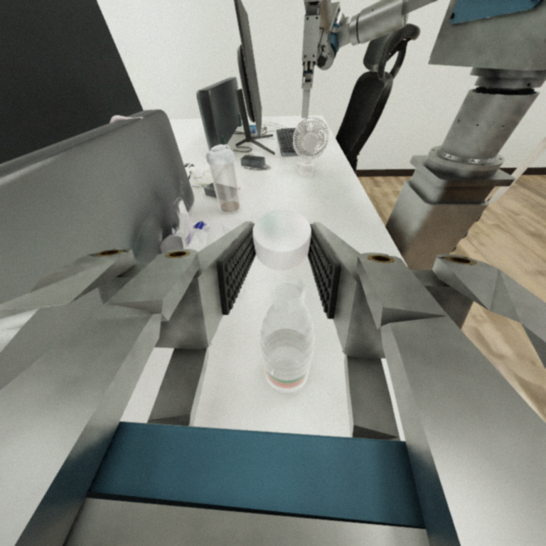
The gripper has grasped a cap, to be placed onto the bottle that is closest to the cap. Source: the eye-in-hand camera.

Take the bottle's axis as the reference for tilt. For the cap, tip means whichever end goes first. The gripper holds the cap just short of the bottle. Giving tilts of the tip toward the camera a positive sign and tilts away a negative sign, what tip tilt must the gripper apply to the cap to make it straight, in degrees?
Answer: +11°
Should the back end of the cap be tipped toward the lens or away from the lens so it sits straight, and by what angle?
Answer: Away from the lens, 11°
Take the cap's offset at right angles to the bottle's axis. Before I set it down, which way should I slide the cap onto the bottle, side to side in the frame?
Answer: Right
